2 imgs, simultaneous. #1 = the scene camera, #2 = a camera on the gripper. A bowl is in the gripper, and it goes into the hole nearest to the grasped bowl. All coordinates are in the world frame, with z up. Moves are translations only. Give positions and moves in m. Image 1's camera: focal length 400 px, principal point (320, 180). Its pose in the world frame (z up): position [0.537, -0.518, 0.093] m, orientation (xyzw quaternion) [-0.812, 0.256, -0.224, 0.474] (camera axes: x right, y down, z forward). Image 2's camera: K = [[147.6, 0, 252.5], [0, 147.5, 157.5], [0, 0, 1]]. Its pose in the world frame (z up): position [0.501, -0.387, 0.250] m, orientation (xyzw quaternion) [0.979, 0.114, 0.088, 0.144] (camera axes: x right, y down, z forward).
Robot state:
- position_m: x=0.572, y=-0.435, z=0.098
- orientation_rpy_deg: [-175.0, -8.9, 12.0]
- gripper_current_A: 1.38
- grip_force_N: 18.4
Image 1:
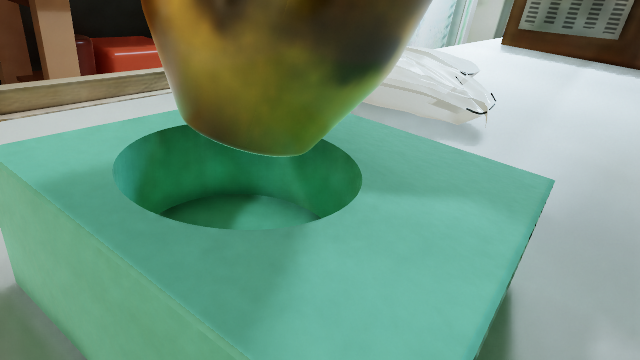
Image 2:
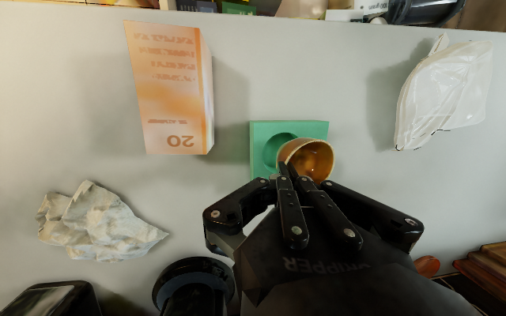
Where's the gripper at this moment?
x=0.572, y=-0.435, z=0.098
